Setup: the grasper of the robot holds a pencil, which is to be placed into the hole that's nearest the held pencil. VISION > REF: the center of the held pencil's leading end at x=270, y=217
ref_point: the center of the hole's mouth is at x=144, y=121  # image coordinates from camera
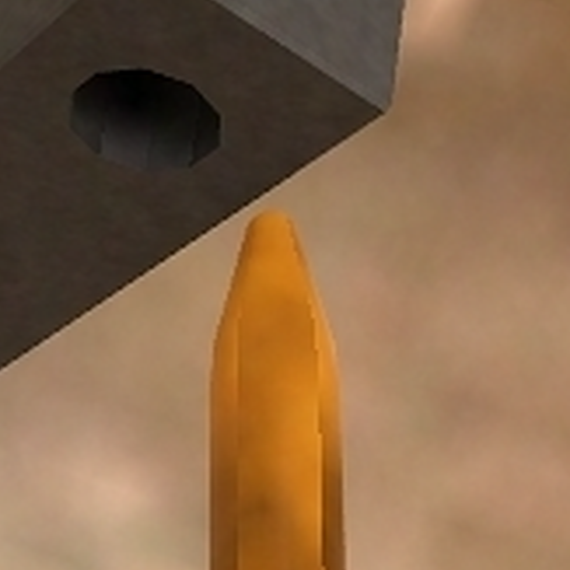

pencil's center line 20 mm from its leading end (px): x=275, y=504
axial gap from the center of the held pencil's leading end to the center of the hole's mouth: 7.4 mm
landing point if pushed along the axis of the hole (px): x=285, y=116
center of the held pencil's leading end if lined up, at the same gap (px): x=127, y=221
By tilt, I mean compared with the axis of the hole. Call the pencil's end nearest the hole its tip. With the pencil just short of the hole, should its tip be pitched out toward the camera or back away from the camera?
Out toward the camera
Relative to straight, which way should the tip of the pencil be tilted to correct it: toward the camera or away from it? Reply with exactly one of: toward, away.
toward
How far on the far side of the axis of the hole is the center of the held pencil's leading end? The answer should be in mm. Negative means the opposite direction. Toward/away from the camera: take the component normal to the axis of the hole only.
-2.8
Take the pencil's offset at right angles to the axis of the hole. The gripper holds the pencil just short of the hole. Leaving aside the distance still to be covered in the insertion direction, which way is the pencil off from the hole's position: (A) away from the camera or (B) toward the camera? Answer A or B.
B
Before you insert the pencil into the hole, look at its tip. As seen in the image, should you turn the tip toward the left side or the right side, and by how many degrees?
The right side, 7 degrees
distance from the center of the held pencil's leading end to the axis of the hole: 9.1 mm
